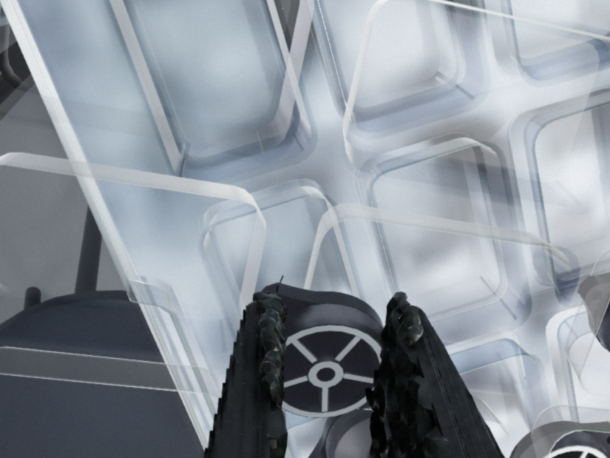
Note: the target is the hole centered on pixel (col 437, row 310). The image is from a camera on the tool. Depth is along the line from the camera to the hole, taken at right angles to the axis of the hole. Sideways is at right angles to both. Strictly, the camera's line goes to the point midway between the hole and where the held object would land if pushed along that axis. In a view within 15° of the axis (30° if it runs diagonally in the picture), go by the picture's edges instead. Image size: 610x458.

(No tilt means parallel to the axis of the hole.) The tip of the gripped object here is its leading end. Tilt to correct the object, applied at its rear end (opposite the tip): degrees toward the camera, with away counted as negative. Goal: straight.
8°

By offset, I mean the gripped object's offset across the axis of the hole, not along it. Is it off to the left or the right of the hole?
left

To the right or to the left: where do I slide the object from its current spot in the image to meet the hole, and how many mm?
To the right, 18.3 mm

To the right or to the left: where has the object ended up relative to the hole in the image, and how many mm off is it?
To the left, 18.3 mm

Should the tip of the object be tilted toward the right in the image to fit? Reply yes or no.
no

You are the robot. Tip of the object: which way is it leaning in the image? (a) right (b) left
a

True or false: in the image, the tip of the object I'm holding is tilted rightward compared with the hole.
True
